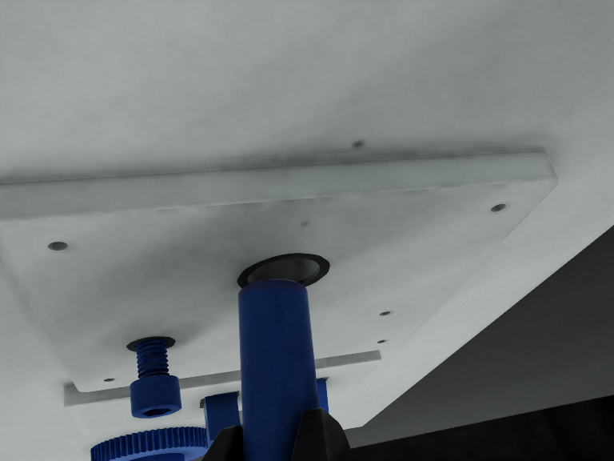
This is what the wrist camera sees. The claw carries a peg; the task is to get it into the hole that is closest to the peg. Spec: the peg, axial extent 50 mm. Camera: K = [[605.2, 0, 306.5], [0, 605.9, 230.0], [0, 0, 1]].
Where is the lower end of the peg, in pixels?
(272, 293)
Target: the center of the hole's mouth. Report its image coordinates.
(283, 274)
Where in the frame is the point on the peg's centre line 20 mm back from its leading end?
(277, 378)
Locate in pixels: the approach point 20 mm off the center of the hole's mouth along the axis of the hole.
(300, 357)
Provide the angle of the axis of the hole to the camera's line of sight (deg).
67
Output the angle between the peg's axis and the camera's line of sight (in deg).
65
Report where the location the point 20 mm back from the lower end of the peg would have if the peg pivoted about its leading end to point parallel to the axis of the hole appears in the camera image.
(288, 378)
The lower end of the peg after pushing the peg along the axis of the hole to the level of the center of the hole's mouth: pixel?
(269, 277)
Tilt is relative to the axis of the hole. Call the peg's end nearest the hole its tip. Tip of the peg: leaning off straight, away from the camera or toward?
Away
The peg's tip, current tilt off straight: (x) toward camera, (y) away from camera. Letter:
y
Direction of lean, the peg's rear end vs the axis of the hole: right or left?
left
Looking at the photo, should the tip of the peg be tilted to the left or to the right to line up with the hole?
To the left.
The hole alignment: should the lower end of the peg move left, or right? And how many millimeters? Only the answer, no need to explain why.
3.3 mm right
